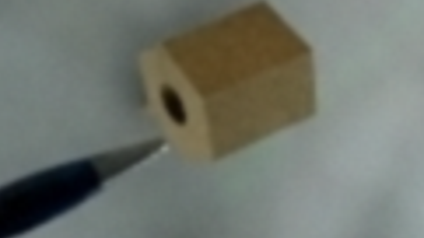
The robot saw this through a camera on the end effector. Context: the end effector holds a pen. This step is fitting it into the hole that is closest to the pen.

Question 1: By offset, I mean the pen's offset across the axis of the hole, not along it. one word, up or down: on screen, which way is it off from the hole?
down
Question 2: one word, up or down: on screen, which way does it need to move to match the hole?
up
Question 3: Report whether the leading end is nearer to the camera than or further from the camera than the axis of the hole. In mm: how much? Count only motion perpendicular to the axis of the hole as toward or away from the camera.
Can't tell exactly from this view: probably between 7.0 mm nearer and 3.0 mm further. A closer look or another angle would help.
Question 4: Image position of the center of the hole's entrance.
(172, 104)
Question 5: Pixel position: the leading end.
(164, 143)
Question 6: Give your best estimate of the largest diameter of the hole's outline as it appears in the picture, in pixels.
46
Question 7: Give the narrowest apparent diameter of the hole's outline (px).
17
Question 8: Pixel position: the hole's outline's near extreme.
(180, 100)
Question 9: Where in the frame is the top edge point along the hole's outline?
(162, 83)
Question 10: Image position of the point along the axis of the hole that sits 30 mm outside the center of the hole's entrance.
(61, 153)
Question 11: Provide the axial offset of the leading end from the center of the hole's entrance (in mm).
7.1
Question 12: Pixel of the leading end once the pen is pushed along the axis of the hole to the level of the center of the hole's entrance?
(190, 131)
